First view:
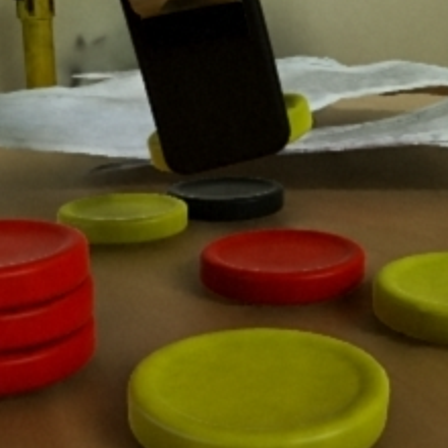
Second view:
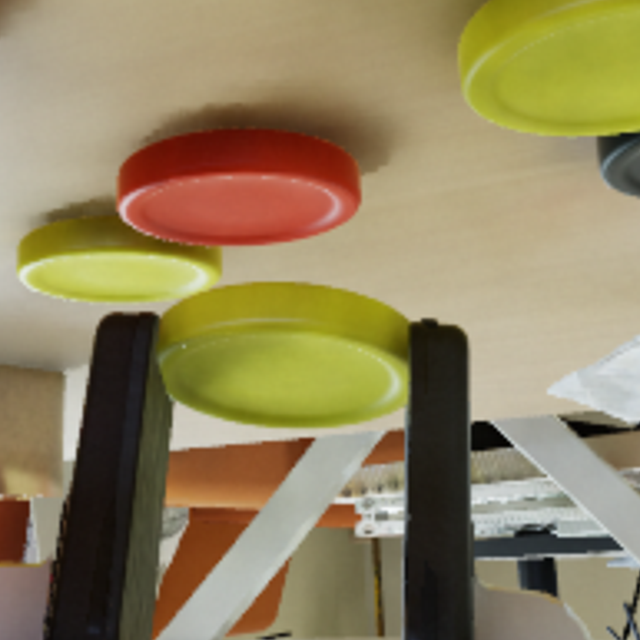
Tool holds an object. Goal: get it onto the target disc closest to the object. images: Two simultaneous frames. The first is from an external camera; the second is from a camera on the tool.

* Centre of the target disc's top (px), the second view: (240, 213)
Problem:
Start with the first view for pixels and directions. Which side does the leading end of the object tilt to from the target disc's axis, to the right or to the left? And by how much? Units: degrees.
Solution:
12 degrees right
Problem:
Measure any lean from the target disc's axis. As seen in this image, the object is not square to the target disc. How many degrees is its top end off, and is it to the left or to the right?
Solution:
12 degrees, to the left
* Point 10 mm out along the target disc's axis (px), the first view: (282, 196)
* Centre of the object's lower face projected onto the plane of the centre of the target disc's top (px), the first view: (235, 241)
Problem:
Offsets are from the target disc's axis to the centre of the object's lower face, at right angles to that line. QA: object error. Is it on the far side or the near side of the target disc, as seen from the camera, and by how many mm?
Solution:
Far side, 5 mm
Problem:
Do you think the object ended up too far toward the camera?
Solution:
No
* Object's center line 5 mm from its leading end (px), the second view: (286, 379)
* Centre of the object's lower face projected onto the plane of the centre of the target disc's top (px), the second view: (282, 188)
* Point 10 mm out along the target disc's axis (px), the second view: (242, 287)
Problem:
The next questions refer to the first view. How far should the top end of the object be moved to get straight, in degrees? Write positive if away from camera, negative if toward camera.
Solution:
+5°
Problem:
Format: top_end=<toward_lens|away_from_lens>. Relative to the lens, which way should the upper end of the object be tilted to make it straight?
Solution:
top_end=away_from_lens
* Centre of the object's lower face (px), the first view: (233, 144)
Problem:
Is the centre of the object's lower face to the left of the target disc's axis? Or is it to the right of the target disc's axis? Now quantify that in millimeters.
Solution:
9 mm left
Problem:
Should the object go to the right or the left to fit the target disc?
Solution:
It should go to the right.
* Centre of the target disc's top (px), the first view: (282, 248)
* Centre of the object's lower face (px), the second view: (288, 339)
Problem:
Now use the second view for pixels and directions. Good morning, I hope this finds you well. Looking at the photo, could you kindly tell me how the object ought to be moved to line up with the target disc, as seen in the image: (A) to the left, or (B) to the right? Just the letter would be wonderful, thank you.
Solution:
A
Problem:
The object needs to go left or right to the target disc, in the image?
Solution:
Left
